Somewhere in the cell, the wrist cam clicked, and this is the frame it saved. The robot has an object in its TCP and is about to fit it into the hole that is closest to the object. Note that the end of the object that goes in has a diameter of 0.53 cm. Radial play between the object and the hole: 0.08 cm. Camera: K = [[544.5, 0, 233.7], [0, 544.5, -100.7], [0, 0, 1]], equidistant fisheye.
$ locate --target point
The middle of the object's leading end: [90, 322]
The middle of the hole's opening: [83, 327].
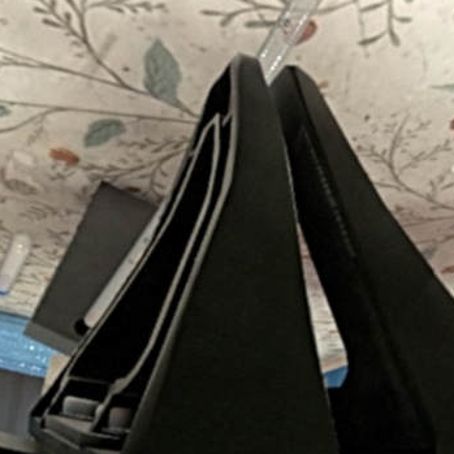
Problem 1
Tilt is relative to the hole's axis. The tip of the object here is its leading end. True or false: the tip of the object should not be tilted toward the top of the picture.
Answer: False
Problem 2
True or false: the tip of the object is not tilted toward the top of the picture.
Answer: True
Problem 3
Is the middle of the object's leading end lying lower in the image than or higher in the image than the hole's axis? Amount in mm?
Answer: Higher, 2.6 mm
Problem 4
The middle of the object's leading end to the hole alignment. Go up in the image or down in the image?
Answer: Down
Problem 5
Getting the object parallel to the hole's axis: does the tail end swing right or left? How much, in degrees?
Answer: Left, 1.0 degrees
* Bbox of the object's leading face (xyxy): [83, 316, 97, 328]
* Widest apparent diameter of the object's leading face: 14 px
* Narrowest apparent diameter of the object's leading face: 11 px
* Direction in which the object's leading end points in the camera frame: [-0.42, 0.85, 0.31]
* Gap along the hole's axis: 0.2 mm
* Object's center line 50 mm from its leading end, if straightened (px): [128, 288]
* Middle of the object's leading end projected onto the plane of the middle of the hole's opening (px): [90, 322]
